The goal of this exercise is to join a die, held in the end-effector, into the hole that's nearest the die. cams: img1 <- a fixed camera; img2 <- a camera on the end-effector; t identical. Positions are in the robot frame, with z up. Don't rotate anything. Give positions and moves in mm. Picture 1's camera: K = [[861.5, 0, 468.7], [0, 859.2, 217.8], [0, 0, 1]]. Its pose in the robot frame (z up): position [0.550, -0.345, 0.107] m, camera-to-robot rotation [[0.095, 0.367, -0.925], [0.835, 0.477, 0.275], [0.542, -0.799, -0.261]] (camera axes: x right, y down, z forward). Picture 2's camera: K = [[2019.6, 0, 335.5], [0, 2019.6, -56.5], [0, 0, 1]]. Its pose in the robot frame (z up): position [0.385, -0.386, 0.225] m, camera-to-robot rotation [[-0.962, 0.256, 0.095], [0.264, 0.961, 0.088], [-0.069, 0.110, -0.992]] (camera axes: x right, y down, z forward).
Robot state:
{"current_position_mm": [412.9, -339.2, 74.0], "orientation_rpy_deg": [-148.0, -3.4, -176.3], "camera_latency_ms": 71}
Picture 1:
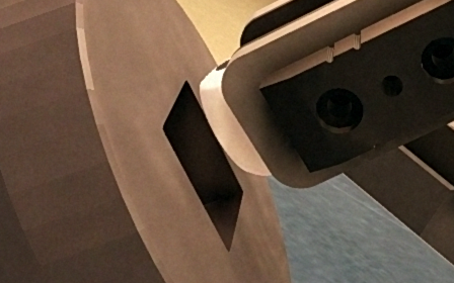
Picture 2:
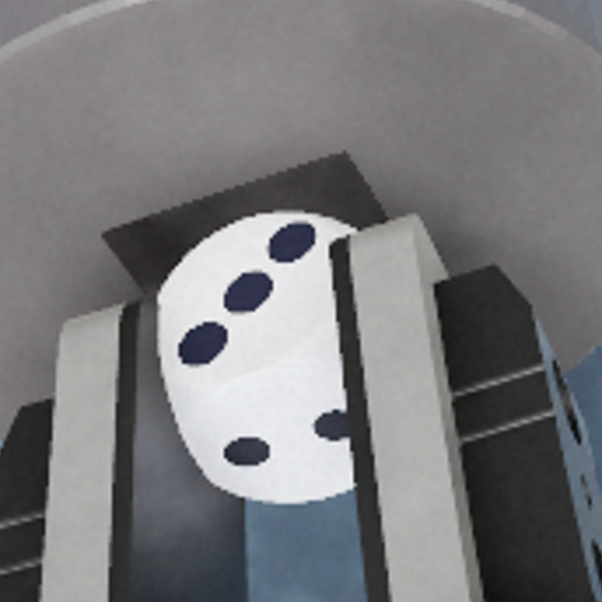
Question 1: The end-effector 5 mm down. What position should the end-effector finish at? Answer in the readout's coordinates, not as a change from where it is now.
[412.9, -339.2, 69.0]
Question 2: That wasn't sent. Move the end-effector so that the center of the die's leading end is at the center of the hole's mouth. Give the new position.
[414.8, -339.1, 67.5]
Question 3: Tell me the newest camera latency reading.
71 ms
